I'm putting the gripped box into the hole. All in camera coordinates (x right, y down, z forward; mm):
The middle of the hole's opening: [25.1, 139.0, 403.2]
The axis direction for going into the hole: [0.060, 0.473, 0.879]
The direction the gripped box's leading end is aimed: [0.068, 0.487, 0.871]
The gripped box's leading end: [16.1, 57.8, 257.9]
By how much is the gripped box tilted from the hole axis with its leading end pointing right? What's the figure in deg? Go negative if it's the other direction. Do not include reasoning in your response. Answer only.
0
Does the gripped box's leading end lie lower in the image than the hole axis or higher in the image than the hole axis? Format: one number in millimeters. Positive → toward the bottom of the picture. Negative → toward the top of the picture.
-3
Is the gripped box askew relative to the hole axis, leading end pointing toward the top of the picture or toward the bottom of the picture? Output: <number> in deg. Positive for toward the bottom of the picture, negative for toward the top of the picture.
+1
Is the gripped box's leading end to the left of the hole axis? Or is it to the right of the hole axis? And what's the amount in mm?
1 mm right
